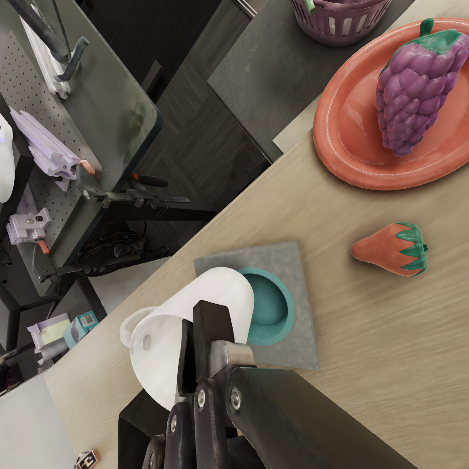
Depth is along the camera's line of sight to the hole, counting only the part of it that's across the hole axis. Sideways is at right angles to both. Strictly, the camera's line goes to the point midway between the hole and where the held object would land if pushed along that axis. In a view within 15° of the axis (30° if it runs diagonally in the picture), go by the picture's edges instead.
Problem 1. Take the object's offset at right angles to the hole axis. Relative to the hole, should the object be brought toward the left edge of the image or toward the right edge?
It should be brought toward the right edge.
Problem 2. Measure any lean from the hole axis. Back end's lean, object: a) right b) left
a
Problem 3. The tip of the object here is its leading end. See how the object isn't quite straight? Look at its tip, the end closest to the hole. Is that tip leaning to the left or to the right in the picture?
Left
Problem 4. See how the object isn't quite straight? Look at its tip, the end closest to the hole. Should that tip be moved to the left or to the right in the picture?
Right
